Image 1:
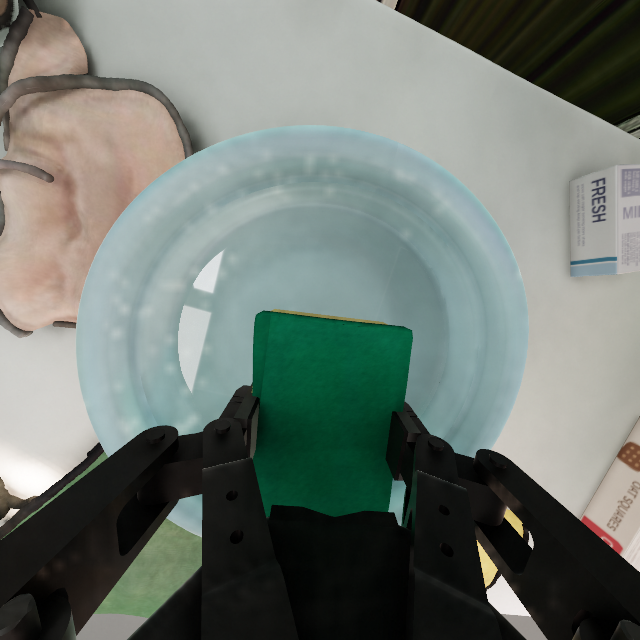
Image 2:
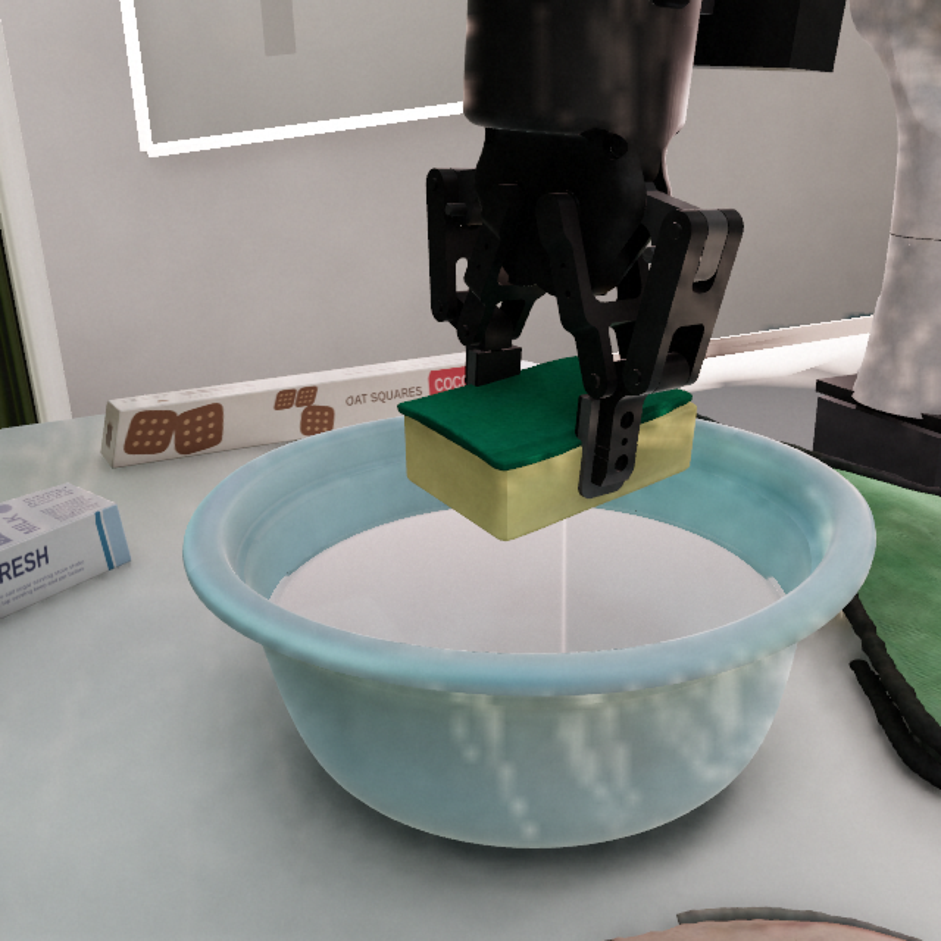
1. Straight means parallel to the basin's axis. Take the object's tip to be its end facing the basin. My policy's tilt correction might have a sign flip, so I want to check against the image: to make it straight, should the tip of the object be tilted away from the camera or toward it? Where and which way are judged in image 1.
The tip should be tilted toward the camera.
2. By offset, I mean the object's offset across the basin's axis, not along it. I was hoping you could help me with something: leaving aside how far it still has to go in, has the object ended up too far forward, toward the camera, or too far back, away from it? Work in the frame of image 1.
back
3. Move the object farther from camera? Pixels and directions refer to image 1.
No
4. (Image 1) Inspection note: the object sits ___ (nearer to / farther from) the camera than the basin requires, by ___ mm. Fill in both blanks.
Farther from, 9.7 mm
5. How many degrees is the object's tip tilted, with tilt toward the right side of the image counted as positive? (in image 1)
4°
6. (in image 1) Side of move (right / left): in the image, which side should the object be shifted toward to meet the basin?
Right
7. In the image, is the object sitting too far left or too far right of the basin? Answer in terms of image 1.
Left
